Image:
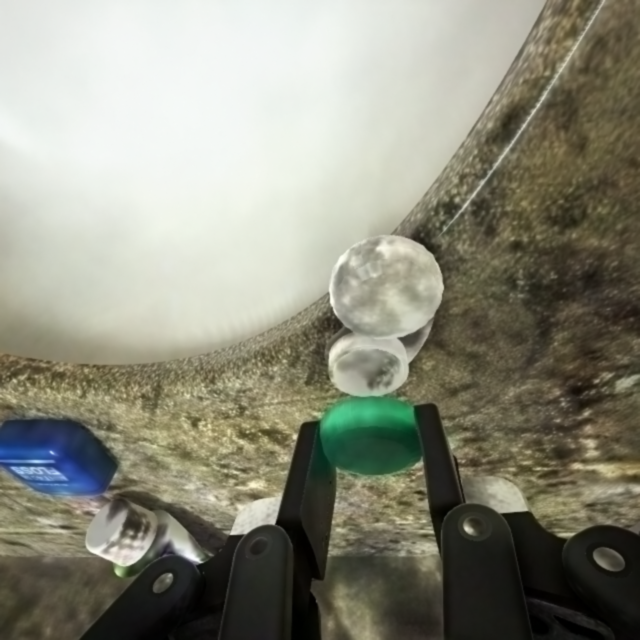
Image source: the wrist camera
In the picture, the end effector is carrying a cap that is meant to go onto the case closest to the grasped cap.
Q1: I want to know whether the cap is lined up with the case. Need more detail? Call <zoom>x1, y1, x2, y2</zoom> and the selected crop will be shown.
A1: <zoom>290, 300, 470, 480</zoom>
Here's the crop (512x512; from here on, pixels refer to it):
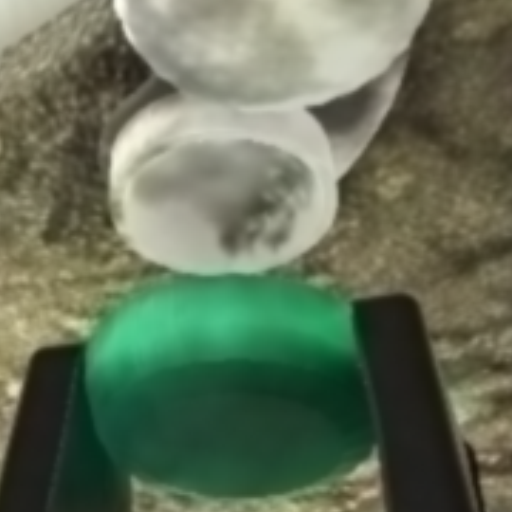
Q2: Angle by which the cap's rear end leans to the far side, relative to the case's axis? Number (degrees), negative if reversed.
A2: -0.2
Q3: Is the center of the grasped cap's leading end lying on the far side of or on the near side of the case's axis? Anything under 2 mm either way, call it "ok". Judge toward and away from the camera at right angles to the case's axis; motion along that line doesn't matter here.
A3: Far side
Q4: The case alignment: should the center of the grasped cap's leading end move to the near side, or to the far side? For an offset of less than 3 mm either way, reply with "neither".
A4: Near side
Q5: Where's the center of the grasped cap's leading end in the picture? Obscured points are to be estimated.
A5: [231, 359]
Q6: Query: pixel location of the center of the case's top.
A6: [222, 209]
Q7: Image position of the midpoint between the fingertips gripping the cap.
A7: [237, 388]
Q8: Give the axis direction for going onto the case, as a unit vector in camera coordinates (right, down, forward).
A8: [0.04, -0.67, 0.74]
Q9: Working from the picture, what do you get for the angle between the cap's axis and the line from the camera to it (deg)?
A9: 58.0°
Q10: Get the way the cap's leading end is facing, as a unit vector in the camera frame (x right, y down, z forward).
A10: [0.06, -0.67, 0.74]
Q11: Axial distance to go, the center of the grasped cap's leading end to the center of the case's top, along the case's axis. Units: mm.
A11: 18 mm
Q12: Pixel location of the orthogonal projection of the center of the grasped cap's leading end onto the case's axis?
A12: [232, 340]
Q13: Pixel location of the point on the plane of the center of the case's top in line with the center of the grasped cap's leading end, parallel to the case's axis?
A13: [222, 228]
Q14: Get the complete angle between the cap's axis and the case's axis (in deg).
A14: 1.1°
